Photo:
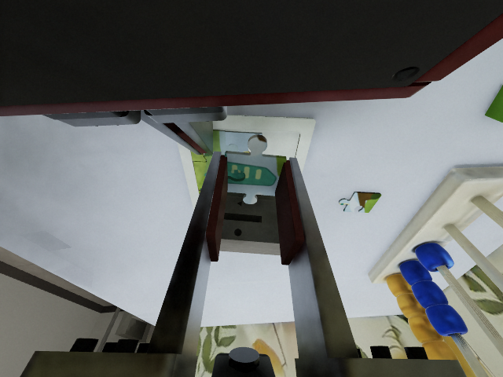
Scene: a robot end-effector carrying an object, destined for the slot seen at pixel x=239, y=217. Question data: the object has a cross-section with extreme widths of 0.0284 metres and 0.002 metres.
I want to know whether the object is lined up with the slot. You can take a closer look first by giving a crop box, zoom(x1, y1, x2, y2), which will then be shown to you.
zoom(160, 90, 320, 250)
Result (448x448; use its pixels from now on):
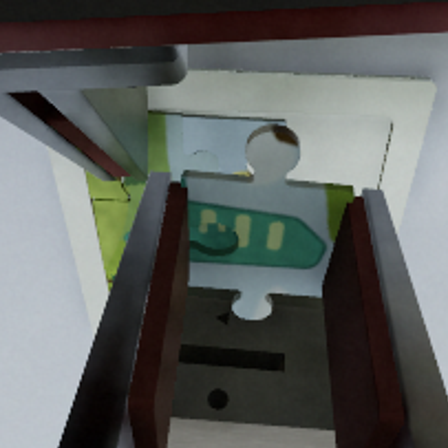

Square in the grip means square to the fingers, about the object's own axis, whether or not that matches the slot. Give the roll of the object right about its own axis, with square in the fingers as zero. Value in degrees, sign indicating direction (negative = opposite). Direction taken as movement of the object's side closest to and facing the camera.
-1

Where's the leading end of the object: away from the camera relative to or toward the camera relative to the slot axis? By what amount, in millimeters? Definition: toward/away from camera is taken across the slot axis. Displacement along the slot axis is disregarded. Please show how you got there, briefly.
Leading end at (250, 316), slot at (221, 356)
Gap along the axis ≈ 18.3 mm
Pushed straight in, it lands at (241, 351)
Its miss has a component of 9.2 px away from the camera
Scale that way ≈ 3.72 px/mm
Offset = 9.2 / 3.72 = 2.5 mm
Answer: 2.5 mm away

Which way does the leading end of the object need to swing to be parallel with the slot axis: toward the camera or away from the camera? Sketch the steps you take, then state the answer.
Leading end at (250, 316)
30 mm back along its center line: (263, 219)
If it were straight, that would be at (271, 232)
The difference has a component of 12.1 px away from the camera
At about 4.46 px/mm, that's 12.1 / 4.46 = 2.7 mm
Its back end leans asin(2.7 / 30) = 5° that way, so its leading end points toward the camera
Answer: Away

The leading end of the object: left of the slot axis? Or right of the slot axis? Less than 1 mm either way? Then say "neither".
Right

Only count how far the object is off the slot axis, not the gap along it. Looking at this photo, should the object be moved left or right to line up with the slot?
It should be moved left.
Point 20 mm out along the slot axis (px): (228, 317)
